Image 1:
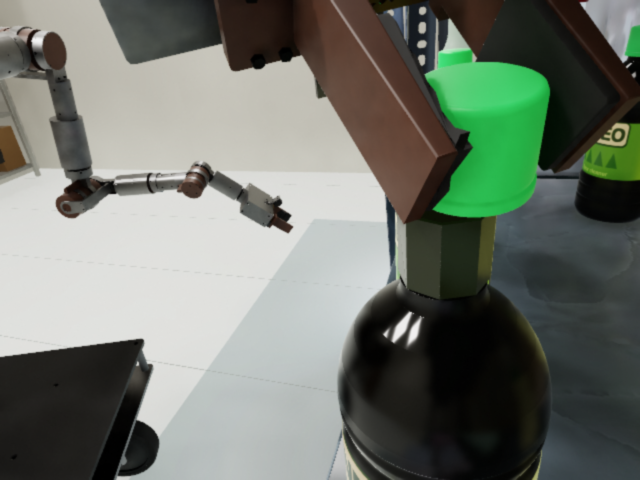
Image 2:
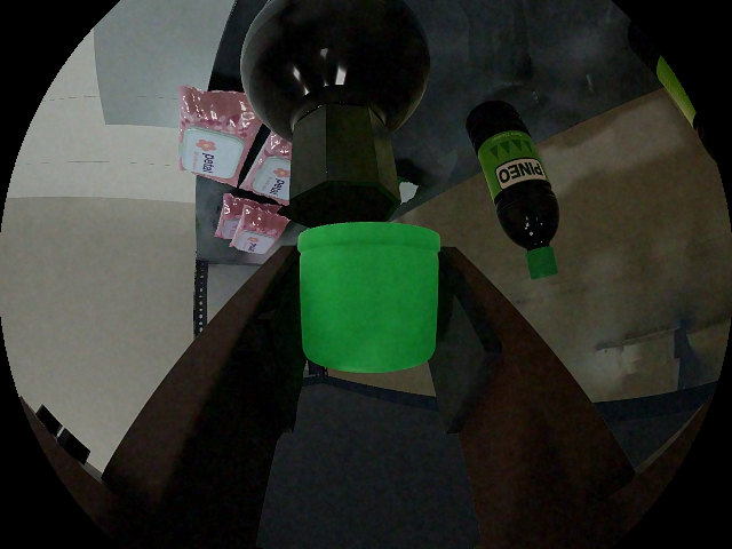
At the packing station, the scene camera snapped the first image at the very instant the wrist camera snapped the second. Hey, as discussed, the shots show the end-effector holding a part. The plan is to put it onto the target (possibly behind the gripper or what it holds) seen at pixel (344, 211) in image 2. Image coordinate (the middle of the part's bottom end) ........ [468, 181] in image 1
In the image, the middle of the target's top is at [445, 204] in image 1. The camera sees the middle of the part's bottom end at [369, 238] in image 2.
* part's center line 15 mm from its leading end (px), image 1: [473, 126]
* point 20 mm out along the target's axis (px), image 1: [448, 126]
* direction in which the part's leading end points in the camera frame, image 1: [0.13, 0.77, 0.63]
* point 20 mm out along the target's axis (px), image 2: [351, 304]
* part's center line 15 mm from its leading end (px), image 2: [369, 307]
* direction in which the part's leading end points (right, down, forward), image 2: [0.00, -1.00, 0.03]
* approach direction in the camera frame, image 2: [-0.10, -0.97, 0.21]
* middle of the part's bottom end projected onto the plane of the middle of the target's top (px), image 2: [366, 213]
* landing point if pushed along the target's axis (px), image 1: [467, 203]
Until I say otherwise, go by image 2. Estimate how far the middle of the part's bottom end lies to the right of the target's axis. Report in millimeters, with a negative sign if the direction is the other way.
+5
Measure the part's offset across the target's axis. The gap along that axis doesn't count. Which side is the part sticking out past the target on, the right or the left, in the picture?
right
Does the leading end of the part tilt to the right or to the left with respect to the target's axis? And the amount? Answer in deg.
5.5° right
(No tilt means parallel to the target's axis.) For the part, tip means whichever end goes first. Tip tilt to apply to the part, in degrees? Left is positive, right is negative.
+5.5°
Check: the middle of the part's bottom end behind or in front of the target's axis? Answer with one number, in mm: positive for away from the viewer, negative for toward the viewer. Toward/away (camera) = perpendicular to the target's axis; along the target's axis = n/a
+2
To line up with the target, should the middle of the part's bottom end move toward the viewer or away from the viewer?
toward
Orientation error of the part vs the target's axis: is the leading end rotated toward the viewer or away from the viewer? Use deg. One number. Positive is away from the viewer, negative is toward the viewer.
-10.2
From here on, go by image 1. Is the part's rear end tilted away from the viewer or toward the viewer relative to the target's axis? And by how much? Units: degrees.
11.5° toward
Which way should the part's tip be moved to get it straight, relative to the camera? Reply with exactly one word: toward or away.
toward
